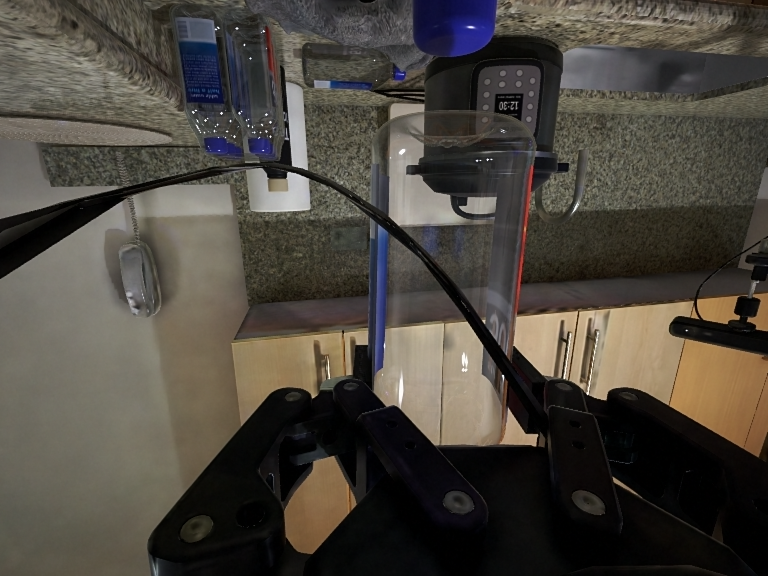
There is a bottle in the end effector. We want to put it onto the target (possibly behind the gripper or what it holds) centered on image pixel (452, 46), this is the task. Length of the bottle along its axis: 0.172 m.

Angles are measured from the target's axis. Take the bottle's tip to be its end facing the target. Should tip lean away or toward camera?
toward
